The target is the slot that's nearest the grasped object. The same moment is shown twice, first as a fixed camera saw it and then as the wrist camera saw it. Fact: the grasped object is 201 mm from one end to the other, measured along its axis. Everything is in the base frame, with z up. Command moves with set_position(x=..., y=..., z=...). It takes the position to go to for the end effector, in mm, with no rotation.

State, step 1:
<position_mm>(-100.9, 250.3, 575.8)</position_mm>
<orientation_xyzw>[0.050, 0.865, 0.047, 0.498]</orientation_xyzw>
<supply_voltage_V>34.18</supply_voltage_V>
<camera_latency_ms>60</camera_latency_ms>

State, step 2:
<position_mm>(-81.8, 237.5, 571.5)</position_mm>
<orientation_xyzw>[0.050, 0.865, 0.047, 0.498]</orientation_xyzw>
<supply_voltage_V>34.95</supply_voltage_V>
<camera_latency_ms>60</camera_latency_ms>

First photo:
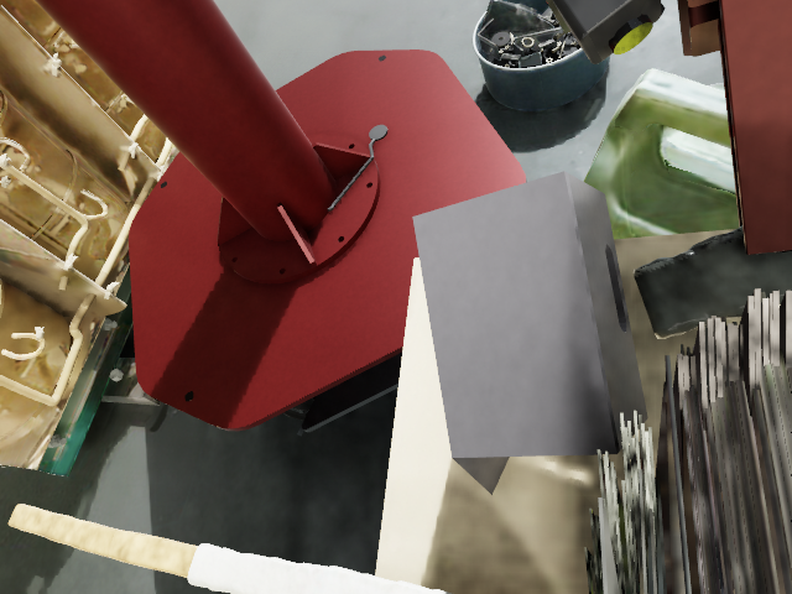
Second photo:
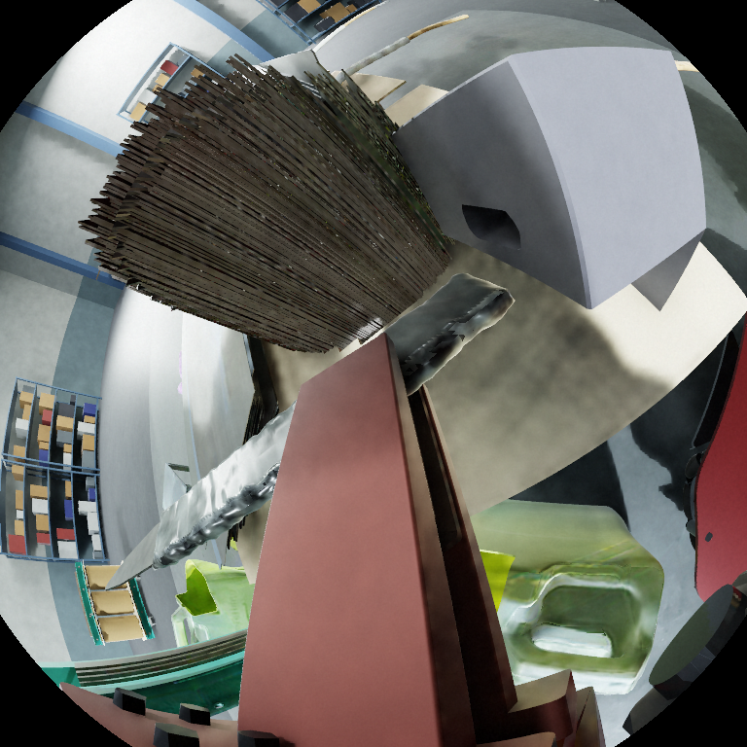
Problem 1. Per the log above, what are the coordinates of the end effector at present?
(-81.8, 237.5, 571.5)
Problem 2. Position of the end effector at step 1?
(-100.9, 250.3, 575.8)
